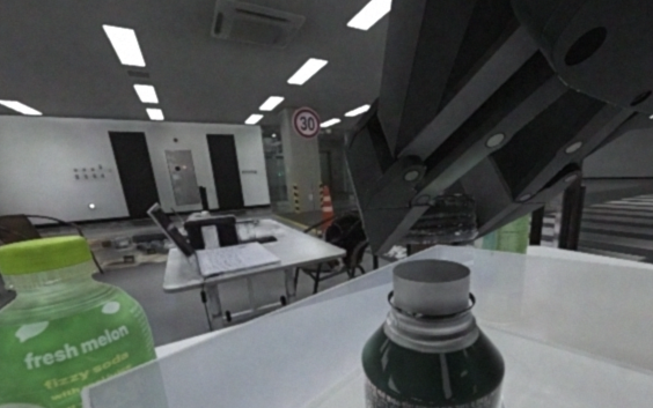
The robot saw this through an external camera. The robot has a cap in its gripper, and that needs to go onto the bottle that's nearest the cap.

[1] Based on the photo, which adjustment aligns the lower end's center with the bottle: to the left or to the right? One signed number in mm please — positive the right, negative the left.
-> 0
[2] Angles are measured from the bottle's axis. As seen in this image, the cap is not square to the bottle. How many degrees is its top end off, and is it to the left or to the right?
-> 3 degrees, to the left
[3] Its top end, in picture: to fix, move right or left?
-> right
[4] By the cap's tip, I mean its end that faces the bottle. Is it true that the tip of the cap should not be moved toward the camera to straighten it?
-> Yes
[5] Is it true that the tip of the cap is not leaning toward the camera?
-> No
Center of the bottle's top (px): (430, 269)
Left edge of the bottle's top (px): (392, 269)
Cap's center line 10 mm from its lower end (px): (429, 217)
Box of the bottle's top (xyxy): [392, 259, 470, 282]
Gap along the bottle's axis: 13 mm
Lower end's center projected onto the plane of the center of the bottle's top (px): (430, 269)
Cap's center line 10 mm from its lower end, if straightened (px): (430, 217)
